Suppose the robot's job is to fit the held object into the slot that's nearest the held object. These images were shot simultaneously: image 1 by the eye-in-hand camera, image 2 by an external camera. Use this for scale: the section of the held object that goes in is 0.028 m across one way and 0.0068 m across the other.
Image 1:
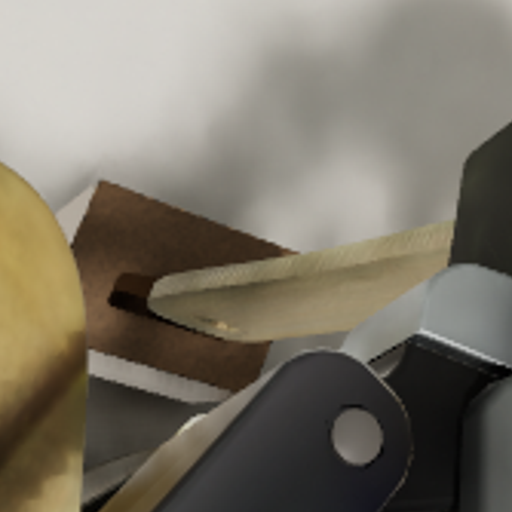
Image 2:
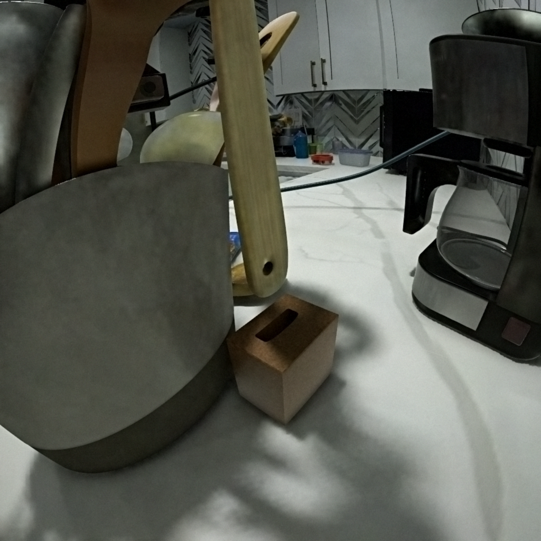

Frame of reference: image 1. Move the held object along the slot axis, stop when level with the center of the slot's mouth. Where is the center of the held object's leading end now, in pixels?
(164, 321)

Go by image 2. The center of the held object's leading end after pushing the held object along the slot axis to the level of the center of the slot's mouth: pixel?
(273, 320)

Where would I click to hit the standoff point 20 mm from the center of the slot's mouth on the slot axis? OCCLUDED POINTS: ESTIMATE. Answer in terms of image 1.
(198, 297)

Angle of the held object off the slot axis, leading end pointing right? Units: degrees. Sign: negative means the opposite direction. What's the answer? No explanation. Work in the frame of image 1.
-4

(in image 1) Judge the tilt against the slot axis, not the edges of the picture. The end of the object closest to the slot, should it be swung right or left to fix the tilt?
It should be swung right.

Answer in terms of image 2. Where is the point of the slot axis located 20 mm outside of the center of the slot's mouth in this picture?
(277, 297)

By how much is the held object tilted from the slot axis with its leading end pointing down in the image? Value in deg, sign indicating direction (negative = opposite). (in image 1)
0

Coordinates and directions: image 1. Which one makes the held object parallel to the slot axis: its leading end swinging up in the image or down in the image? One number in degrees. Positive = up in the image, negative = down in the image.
0

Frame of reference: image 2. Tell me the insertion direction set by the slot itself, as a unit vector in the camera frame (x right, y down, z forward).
[0.06, 0.87, 0.50]

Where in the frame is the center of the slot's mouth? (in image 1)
(175, 305)

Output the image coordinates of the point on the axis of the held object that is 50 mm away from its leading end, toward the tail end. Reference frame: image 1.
(270, 296)

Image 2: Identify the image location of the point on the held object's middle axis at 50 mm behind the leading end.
(261, 205)

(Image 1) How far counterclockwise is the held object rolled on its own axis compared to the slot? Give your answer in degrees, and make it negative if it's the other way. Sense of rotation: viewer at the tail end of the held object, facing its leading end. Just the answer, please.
-3

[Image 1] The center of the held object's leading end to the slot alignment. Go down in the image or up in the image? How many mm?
up, 4.4 mm

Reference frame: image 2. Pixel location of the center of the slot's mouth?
(278, 324)

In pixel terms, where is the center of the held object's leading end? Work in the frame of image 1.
(187, 314)

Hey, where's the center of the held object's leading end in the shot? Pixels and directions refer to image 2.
(271, 291)
